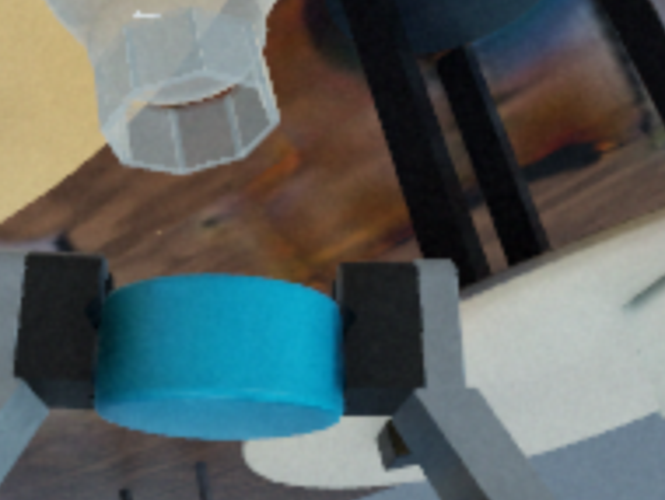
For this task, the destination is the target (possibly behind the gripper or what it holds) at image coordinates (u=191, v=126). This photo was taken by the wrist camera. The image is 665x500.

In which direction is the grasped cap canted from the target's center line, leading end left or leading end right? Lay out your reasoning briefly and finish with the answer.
Leading end at (221, 309)
10 mm back along its center line: (219, 383)
If it were straight, that would be at (235, 380)
The difference has a component of 16.5 px left
At about 8.0 px/mm, that's 16.5 / 8.0 = 2.1 mm
Its rear end leans asin(2.1 / 10) = 12° that way, so its leading end points right
So: right
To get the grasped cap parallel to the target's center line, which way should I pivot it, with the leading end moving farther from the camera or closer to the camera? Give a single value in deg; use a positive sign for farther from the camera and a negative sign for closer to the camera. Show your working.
If it were straight, the grasped cap would be seen about 67° from end-on
It's seen about 73° from end-on
Its rear end leans 73 - 67 = 6° farther from the camera, so its leading end points closer to the camera
So: +6
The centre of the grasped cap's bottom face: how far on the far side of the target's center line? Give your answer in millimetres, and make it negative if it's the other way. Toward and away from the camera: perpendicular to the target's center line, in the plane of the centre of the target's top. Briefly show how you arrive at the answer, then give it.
Leading end at (221, 309), target at (191, 126)
Gap along the axis ≈ 26.3 mm
Pushed straight on, it lands at (190, 142)
Its miss has a component of 15.9 px farther from the camera
Scale that way ≈ 3.88 px/mm
Offset = 15.9 / 3.88 = 4.1 mm
So: +4.1
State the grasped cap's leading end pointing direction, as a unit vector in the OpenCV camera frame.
[0.01, -0.83, 0.56]
